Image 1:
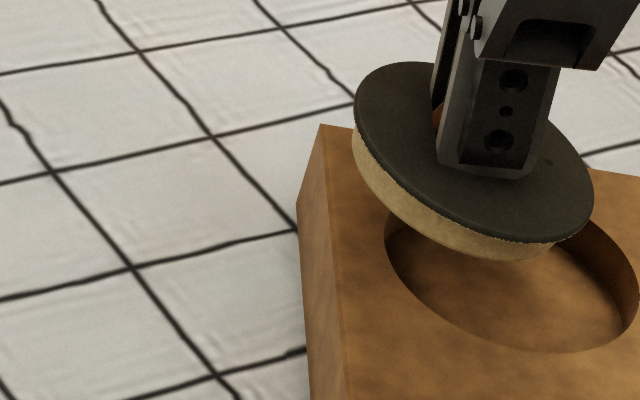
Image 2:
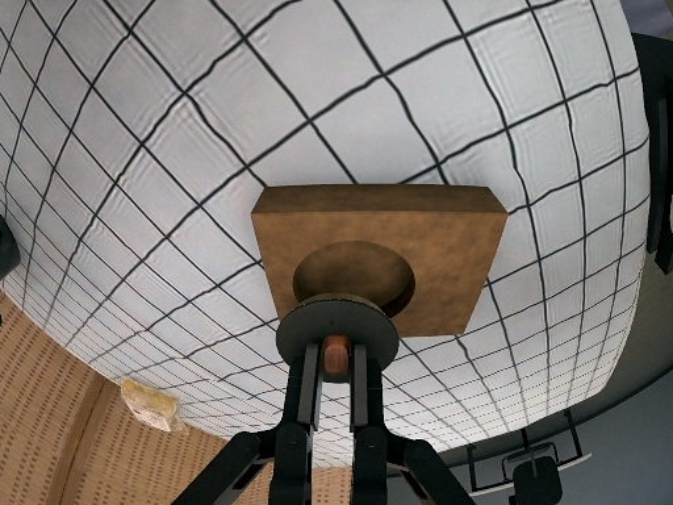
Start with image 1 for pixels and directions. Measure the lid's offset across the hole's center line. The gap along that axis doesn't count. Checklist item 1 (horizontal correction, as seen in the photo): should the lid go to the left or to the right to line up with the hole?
Right

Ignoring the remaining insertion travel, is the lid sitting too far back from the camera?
Yes.

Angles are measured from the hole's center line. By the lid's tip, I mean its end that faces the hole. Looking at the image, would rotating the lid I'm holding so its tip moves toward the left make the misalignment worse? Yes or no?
Yes

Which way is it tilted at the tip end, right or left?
left
